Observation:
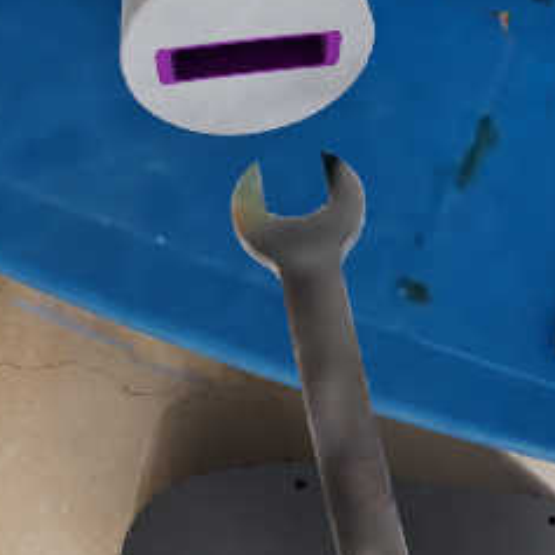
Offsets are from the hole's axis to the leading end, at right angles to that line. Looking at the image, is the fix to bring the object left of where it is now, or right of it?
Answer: The fix is to bring it left.
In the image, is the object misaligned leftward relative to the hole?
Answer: No
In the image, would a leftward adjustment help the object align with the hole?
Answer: Yes
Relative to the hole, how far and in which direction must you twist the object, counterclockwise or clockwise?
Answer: Twist it 6.3° clockwise.
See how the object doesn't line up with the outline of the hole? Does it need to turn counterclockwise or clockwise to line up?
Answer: clockwise
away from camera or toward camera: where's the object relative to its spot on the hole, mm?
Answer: away from camera, 20 mm
